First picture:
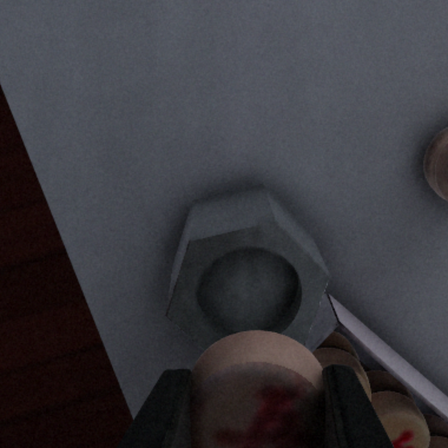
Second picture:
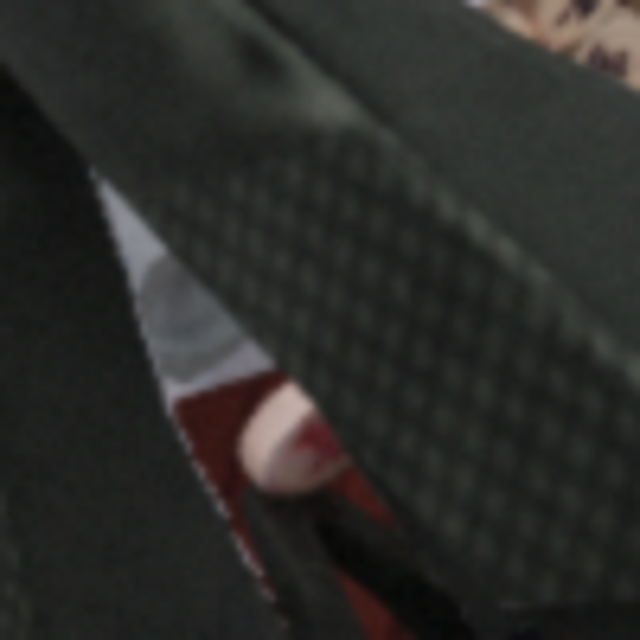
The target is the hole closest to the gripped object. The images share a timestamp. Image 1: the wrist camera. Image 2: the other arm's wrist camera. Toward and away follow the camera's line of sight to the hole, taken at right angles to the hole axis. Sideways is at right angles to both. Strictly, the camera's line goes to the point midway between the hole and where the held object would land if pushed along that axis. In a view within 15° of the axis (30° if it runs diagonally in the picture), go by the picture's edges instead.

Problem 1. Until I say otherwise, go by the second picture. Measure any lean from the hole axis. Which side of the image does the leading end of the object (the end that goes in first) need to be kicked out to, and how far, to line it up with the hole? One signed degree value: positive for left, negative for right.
5°
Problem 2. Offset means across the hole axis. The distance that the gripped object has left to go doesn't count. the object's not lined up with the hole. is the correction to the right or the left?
to the right
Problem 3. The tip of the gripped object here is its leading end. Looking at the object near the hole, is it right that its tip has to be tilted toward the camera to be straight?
No
